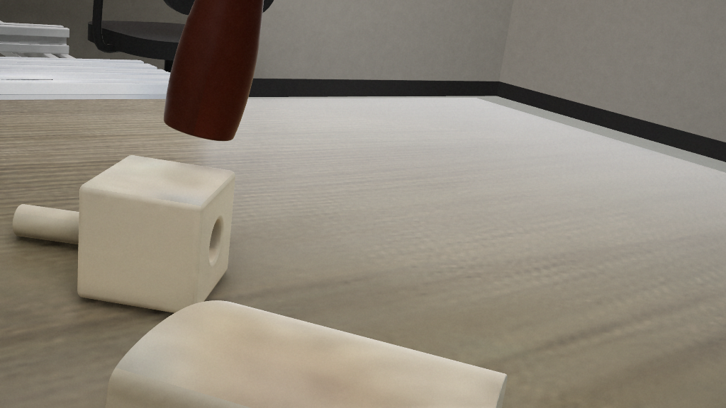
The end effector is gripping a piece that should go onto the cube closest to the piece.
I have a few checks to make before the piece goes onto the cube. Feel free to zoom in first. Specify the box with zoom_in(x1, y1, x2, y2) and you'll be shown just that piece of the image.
zoom_in(10, 0, 340, 330)
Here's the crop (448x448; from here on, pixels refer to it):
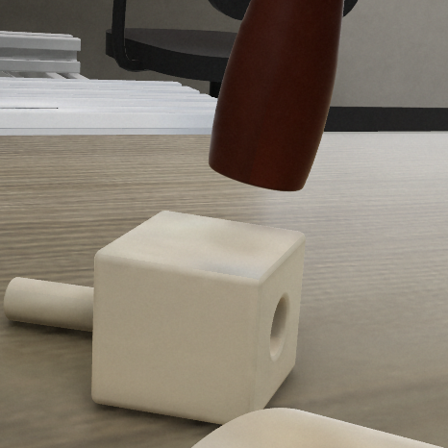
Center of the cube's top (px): (207, 238)
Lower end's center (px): (255, 177)
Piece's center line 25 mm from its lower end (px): (289, 40)
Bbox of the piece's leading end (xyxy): [206, 162, 303, 193]
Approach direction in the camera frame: [-0.13, 0.95, 0.29]
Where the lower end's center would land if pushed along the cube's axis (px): (251, 238)
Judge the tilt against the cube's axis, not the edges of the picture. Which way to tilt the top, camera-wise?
Toward the camera.
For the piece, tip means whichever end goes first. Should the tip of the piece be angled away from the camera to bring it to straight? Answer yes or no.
yes
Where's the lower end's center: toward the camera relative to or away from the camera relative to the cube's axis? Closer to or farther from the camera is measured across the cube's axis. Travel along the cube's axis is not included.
Away
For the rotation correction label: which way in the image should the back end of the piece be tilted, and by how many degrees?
Left, 10°
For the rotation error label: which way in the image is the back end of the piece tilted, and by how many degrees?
Right, 10°
